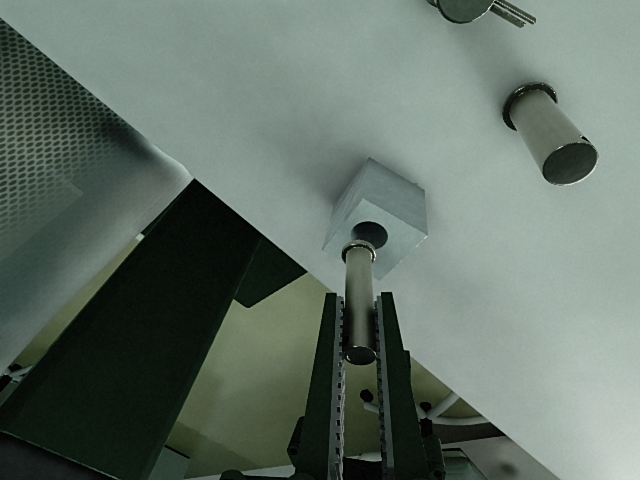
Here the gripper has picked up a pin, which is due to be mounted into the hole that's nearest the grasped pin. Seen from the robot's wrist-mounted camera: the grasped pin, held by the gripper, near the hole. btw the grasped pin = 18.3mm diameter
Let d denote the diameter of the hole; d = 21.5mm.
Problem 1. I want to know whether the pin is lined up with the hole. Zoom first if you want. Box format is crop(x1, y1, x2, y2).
crop(290, 170, 460, 340)
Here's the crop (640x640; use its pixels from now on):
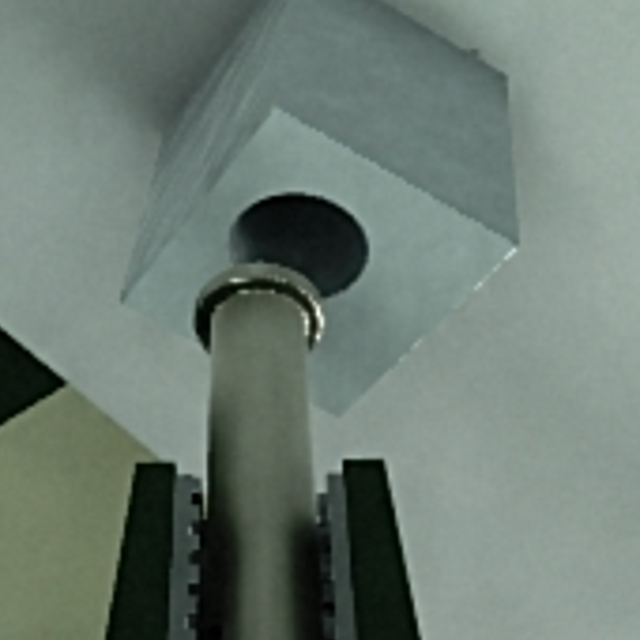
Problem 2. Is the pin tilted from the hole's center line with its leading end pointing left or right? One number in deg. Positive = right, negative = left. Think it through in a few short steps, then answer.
Leading end at (258, 310)
50 mm back along its center line: (262, 594)
If it were straight, that would be at (216, 596)
The difference has a component of 45.2 px right
At about 8.76 px/mm, that's 45.2 / 8.76 = 5.2 mm
Its tail end leans asin(5.2 / 50) = 6° that way, so its leading end points left
Final answer: -6
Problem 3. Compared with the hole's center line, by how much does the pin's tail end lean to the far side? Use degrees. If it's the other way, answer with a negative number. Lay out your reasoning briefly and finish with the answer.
If it were straight, the pin would be seen about 42° from end-on
It's seen about 41° from end-on
Its tail end leans 42 - 41 = 1° to the near side, so its leading end points to the far side
Final answer: -1
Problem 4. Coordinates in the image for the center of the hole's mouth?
(297, 249)
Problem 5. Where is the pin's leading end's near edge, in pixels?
(264, 260)
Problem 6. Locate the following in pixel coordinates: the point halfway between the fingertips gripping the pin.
(261, 547)
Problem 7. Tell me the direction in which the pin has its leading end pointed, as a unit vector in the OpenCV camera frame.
[0.07, -0.62, 0.78]
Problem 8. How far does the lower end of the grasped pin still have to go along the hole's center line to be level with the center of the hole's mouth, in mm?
17.4 mm
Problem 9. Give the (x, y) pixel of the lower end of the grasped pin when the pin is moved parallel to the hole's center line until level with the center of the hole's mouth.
(269, 235)
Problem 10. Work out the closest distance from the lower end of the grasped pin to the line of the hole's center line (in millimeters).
5.0
